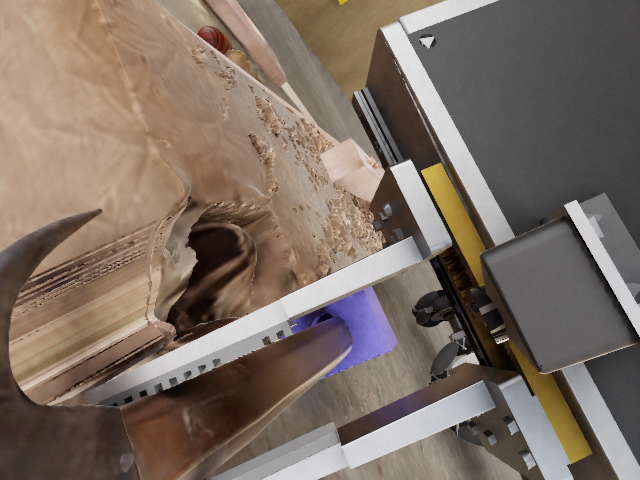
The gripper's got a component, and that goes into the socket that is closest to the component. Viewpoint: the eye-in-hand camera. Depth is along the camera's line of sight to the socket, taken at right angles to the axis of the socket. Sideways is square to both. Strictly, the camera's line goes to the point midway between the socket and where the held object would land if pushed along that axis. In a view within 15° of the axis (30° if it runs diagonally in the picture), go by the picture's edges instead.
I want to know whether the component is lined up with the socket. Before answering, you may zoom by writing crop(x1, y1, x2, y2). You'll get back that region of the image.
crop(260, 270, 380, 390)
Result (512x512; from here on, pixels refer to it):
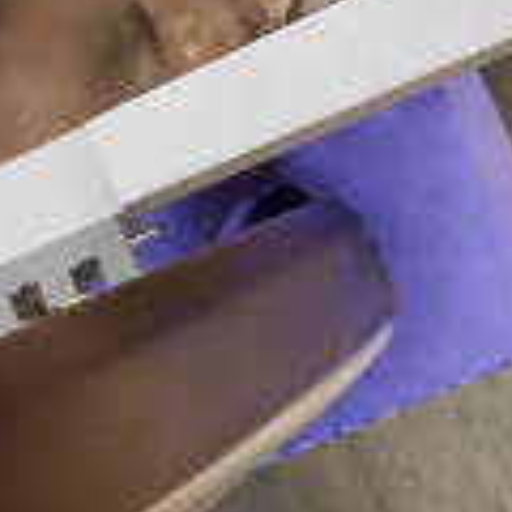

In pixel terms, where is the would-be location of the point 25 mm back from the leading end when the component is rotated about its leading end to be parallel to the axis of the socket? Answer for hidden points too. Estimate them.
(296, 303)

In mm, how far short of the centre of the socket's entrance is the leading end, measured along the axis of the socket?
1.6 mm

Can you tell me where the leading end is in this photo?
(334, 279)

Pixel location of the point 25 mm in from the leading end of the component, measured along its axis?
(306, 296)

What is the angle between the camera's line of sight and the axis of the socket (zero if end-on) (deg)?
20

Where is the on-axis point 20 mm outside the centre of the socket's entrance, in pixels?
(253, 287)

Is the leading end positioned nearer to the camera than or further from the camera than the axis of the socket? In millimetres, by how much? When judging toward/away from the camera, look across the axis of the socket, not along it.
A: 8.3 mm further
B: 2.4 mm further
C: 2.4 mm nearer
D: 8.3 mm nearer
D

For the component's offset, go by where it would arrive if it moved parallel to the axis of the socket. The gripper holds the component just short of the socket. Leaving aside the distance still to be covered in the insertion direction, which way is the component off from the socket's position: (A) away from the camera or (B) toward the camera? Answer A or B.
B

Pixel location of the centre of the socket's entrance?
(285, 269)

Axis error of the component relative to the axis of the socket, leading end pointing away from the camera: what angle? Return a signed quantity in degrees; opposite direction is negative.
5

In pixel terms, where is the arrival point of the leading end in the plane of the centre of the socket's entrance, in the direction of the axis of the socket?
(337, 277)

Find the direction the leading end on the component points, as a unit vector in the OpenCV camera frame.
[0.24, 0.10, 0.97]

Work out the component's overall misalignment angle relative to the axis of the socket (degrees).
5
